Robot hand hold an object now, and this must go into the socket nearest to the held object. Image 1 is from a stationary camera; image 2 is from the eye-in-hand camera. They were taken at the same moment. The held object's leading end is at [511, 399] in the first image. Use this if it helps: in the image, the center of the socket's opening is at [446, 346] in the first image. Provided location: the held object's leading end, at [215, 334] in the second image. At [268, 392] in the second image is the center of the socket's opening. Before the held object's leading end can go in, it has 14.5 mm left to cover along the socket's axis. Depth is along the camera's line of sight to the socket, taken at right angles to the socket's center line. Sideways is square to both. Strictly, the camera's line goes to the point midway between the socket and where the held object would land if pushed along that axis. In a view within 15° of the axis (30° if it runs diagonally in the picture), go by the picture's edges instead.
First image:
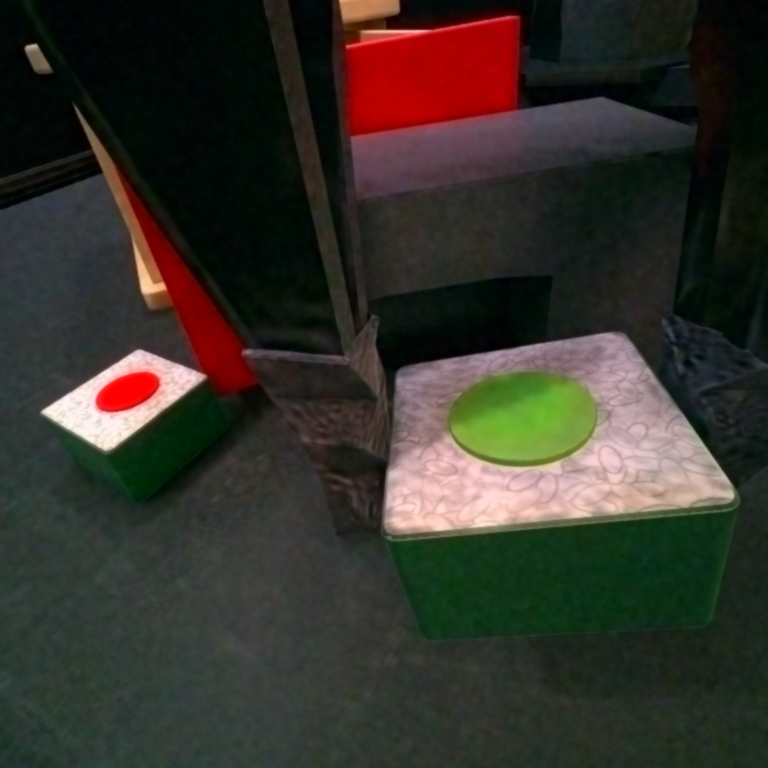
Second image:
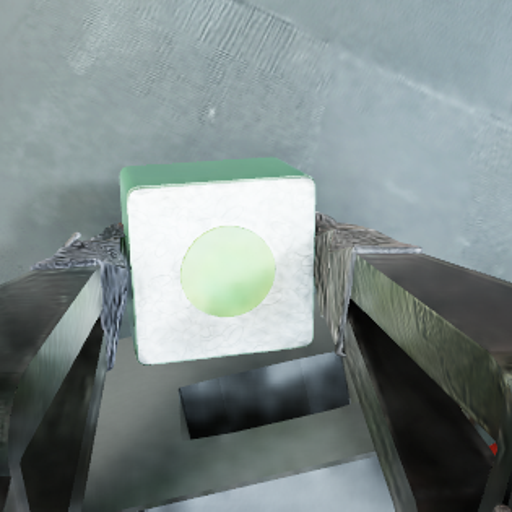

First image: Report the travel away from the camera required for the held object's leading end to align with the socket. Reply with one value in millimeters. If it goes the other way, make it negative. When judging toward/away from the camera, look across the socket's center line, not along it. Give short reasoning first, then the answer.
The first image: leading end at [511, 399], socket at [446, 346]
The second image: leading end at [215, 334], socket at [268, 392]
Let g be the gap along the axis, d the offset away from the first image's camera, and s the offset to the right in the first image
s ≈ 6.9 mm
In the first image it looks 13.1 mm out along the axis: 0.59 g + 0.81 d - 0.05 s = 13.1
In the second image it looks 14.2 mm out along the axis: 0.89 g + 0.42 d - 0.18 s = 14.2
Solving: g = 14.5 mm, d = 6.0 mm
So: -6.0
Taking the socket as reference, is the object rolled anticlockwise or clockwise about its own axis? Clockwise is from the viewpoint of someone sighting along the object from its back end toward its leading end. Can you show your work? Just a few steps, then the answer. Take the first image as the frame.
Across its leading end, its midline runs from [408, 414] to [622, 383]
Matched to the socket, that would run from [407, 405] to [621, 393]
So it's rolled about 6° anticlockwise
So: anticlockwise
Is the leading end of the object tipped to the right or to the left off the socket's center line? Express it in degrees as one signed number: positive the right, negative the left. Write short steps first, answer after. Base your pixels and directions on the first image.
Leading end at [511, 399]
30 mm back along its center line: [545, 536]
If it were straight, that would be at [585, 544]
The difference has a component of 33.7 px to the left
At about 7.92 px/mm, that's 33.7 / 7.92 = 4.3 mm
Its back end leans asin(4.3 / 30) = 8° that way, so its leading end points to the right
So: +8
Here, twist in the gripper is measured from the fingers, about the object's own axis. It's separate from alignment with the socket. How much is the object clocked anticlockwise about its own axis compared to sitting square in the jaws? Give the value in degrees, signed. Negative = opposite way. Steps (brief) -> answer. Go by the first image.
Across its leading end, its midline runs from [408, 414] to [622, 383]
Square in the fingers, that would run from [406, 400] to [620, 398]
So it's rolled about 10° anticlockwise
So: +10
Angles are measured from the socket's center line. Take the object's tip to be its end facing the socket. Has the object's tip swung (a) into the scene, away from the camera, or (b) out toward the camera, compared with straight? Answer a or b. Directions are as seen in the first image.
a
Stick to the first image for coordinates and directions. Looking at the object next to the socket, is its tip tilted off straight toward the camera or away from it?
Its tip is tilted off away from the camera.
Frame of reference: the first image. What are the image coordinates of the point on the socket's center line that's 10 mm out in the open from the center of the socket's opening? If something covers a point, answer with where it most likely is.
[458, 376]
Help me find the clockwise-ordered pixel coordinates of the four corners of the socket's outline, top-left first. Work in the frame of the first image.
[331, 305], [553, 268], [542, 381], [354, 413]
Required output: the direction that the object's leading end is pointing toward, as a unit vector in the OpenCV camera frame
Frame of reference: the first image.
[0.07, -0.56, 0.83]
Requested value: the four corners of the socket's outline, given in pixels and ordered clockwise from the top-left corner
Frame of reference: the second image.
[176, 387], [341, 349], [378, 399], [182, 444]
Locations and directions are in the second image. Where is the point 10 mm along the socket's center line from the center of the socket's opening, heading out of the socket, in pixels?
[259, 350]
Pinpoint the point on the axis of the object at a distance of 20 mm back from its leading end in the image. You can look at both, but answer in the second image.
[213, 248]
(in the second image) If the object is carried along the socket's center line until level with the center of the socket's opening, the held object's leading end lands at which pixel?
[229, 394]
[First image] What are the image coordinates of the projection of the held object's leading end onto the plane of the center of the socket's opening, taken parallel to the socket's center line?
[488, 354]
